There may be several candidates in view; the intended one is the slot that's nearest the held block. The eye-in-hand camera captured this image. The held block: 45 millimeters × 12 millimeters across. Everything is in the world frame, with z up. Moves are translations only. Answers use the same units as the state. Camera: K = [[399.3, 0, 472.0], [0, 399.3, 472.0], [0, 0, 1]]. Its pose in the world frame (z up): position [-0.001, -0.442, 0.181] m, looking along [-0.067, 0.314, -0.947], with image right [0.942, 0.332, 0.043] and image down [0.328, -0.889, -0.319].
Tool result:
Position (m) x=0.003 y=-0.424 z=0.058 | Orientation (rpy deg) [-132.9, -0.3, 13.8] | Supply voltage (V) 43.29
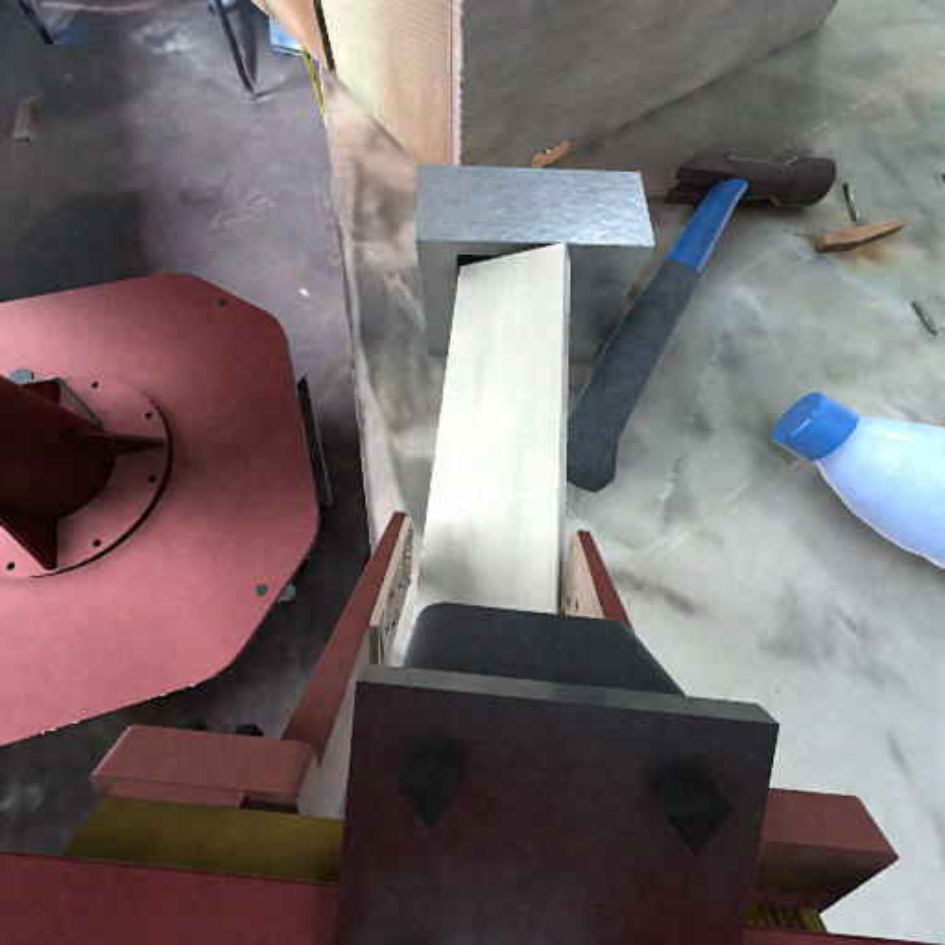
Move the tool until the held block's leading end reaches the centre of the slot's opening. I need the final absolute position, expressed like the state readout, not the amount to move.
x=0.002 y=-0.422 z=0.053
